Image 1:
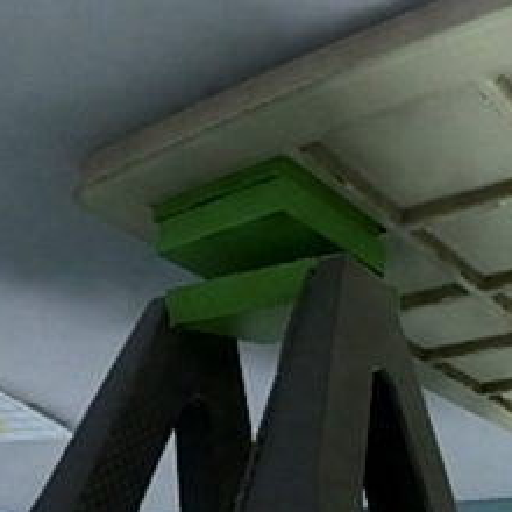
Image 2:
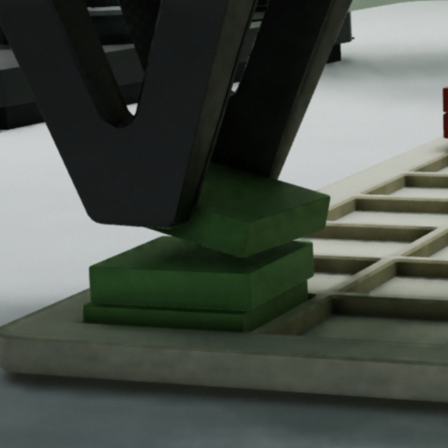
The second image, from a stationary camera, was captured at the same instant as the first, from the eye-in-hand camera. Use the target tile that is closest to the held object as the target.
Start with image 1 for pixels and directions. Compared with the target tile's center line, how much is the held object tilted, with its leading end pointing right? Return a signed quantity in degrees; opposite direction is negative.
-7
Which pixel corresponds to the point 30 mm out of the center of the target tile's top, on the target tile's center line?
[256, 463]
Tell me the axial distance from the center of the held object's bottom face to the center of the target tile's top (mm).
4.3 mm
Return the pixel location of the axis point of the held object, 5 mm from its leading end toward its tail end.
[287, 322]
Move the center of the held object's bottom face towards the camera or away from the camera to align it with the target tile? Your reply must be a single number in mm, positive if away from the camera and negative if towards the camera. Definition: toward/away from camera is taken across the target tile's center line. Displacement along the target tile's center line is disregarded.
1.6
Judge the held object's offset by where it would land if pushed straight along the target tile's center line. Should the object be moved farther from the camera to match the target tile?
Yes
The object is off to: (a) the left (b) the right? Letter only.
b
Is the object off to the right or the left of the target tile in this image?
The right
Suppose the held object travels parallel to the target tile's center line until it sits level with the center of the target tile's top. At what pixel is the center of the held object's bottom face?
[287, 262]
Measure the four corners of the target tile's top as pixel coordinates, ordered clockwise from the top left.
[151, 254], [281, 208], [388, 277], [261, 309]
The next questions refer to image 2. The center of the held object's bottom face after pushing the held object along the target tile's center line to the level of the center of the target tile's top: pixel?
[213, 249]
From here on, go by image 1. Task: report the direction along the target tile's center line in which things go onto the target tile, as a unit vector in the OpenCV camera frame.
[0.04, -0.94, 0.35]
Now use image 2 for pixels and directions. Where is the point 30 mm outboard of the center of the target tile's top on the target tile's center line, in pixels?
[194, 47]
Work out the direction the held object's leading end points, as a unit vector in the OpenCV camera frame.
[-0.16, 0.95, 0.28]
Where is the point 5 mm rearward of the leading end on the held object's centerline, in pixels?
[217, 188]
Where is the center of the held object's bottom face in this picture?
[212, 221]
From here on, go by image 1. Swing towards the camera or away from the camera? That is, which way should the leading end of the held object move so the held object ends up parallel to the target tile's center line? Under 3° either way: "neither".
Away
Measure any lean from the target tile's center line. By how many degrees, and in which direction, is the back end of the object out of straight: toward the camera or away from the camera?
10°, away from the camera
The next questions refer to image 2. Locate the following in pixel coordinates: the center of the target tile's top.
[202, 253]
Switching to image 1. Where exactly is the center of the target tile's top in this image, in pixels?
[270, 265]
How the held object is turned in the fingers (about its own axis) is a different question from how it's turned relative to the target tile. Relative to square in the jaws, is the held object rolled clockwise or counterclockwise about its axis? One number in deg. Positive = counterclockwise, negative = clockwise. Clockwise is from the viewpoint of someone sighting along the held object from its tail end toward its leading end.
-2
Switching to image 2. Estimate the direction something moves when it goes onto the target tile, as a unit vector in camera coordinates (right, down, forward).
[0.04, 0.98, 0.19]
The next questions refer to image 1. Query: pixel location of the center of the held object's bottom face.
[285, 288]
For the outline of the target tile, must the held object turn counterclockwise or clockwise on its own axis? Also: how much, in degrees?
Counterclockwise, 7°
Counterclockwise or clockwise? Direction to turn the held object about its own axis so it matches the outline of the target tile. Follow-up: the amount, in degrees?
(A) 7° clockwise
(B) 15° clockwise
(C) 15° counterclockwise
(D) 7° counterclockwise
D
